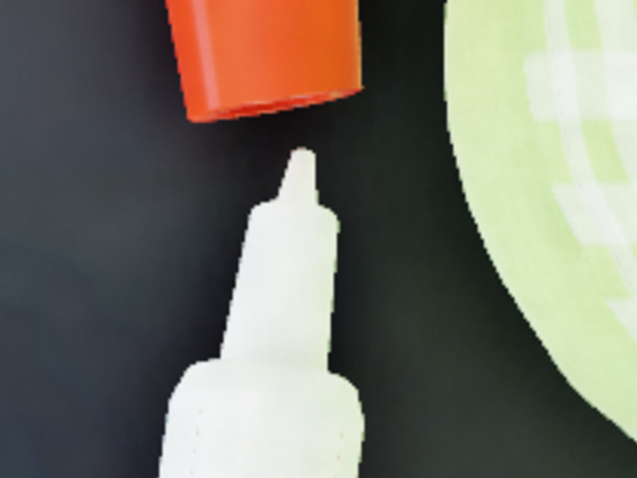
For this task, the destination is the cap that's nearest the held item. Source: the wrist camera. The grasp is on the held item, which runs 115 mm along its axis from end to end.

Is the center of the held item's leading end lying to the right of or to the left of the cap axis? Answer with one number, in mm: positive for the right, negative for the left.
2.2
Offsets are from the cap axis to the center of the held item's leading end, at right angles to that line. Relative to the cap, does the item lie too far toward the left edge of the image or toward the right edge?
It lies too far toward the right edge.
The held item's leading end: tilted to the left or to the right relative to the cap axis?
Right
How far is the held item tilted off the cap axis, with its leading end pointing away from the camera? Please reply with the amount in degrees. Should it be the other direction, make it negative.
19
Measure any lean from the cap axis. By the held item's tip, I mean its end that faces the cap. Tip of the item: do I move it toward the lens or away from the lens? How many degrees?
Toward the lens, 19°
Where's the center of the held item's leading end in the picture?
(303, 151)
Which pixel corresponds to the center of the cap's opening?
(274, 105)
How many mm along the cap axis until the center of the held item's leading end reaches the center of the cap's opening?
4.6 mm
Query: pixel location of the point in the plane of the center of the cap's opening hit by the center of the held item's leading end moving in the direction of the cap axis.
(298, 101)
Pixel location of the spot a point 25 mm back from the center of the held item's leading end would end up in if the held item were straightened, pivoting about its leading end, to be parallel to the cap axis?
(334, 416)
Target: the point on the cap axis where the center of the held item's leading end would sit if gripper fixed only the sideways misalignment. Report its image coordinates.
(280, 156)
